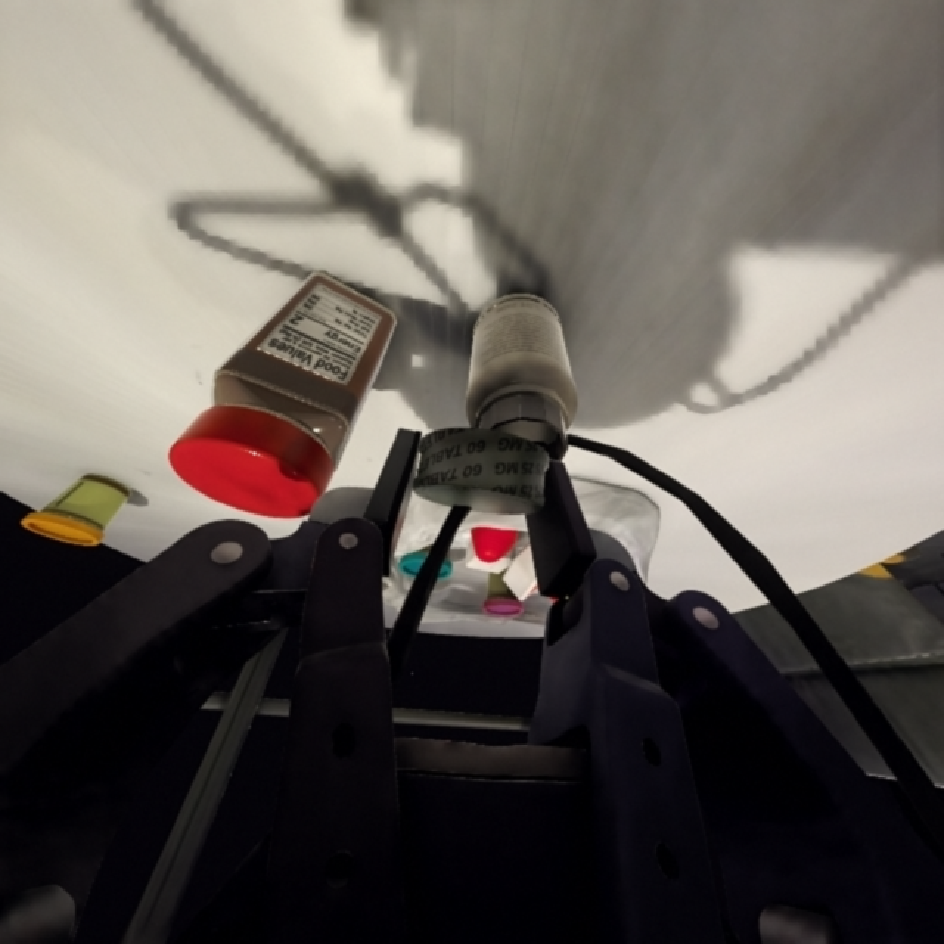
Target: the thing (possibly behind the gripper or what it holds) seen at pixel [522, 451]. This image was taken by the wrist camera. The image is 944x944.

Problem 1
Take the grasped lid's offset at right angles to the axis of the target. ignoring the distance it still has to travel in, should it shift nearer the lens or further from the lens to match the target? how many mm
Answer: further from the lens, 16 mm
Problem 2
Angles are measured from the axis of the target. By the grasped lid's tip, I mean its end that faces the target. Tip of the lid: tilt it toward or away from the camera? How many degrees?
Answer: Away, 21°
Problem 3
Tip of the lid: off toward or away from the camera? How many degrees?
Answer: Toward, 21°
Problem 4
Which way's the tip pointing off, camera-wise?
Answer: Toward the camera.
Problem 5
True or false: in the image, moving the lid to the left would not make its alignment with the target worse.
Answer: False
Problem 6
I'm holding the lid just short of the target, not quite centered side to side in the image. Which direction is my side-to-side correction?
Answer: Rightward.
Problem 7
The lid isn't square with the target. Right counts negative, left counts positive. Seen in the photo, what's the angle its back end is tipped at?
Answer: 7°
